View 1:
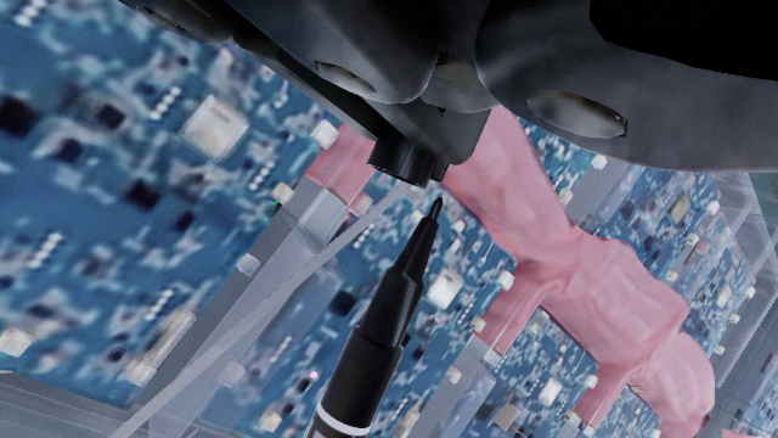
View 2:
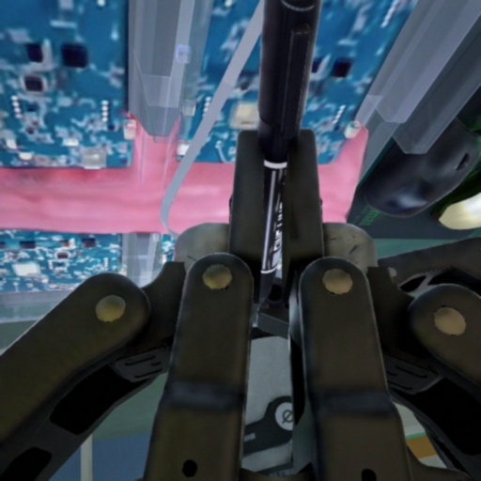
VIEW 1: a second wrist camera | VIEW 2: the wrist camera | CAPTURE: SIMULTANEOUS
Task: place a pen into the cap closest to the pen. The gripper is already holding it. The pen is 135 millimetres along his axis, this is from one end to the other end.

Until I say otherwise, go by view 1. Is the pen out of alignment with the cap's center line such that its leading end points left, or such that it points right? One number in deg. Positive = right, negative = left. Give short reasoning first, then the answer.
Leading end at x=441, y=197
30 mm back along its center line: x=369, y=357
If it were straight, that would be at x=371, y=357
The difference has a component of 1.6 px left
At about 5.84 px/mm, that's 1.6 / 5.84 = 0.3 mm
Its rear end leans asin(0.3 / 30) = 1° that way, so its leading end points right
=> 1

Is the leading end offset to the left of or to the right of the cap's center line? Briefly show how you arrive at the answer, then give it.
Leading end at x=441, y=197, cap at x=396, y=176
Gap along the axis ≈ 0.2 mm
Pushed straight in, it lands at x=441, y=196
Its miss has a component of 49.6 px right
Scale that way ≈ 5.89 px/mm
Offset = 49.6 / 5.89 = 8.4 mm
=> Right
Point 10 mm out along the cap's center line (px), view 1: x=372, y=230
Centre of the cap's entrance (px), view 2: x=274, y=292
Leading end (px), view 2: x=259, y=303
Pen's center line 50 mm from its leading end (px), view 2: x=266, y=246
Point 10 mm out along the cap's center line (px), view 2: x=275, y=282
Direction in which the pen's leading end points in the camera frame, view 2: [0.00, 0.51, 0.86]
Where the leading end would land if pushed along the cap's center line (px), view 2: x=259, y=303
